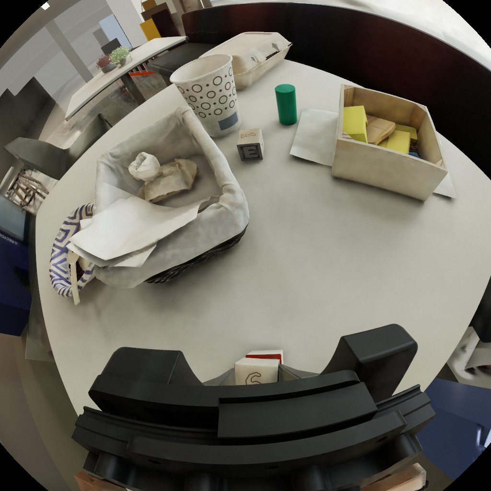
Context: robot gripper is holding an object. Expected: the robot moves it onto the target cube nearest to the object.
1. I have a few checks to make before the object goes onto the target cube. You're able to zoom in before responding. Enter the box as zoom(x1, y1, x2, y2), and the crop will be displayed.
zoom(200, 320, 300, 420)
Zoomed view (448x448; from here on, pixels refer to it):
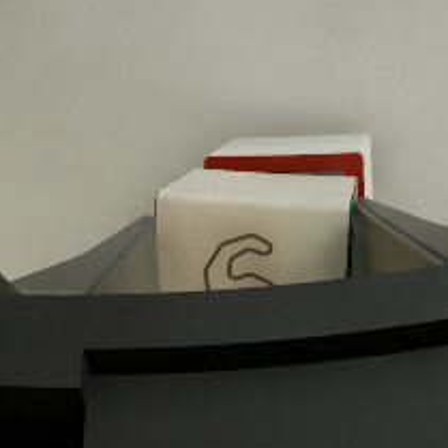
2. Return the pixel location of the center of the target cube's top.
(284, 230)
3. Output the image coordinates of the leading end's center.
(272, 248)
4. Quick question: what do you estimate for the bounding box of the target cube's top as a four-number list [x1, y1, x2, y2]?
[202, 151, 367, 303]
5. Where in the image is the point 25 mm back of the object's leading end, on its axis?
(252, 281)
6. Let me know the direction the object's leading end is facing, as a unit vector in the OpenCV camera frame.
[0.19, 0.36, 0.91]
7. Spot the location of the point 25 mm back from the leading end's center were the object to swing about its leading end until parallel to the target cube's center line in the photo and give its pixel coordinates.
(250, 281)
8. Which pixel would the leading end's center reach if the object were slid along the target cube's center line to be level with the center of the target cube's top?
(273, 246)
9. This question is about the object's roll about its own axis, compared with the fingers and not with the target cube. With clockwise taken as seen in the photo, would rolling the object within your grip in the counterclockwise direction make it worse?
No
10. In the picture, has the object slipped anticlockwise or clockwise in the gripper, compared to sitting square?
clockwise
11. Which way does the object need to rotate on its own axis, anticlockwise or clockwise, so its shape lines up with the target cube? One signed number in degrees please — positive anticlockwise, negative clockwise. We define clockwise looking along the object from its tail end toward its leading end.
4.2
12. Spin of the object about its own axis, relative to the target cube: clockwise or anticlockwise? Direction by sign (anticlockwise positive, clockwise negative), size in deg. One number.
-4.2
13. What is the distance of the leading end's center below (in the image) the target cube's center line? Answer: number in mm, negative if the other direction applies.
3.2
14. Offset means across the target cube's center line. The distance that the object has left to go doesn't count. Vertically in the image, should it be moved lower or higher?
Higher
